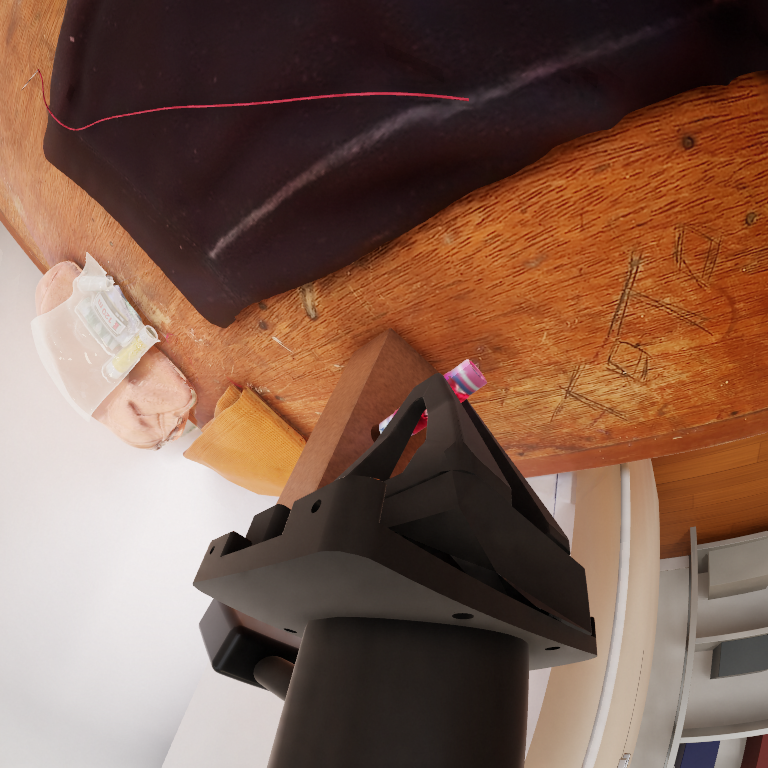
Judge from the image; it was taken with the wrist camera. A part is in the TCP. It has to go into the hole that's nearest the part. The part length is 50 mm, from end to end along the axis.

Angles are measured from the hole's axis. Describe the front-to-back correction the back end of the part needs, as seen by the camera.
Leaning toward the camera
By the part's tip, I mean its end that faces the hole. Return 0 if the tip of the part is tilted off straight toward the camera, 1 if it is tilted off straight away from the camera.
0
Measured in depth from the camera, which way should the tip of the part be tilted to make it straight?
Away from the camera
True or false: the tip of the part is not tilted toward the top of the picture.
True
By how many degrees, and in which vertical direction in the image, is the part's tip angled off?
13° down
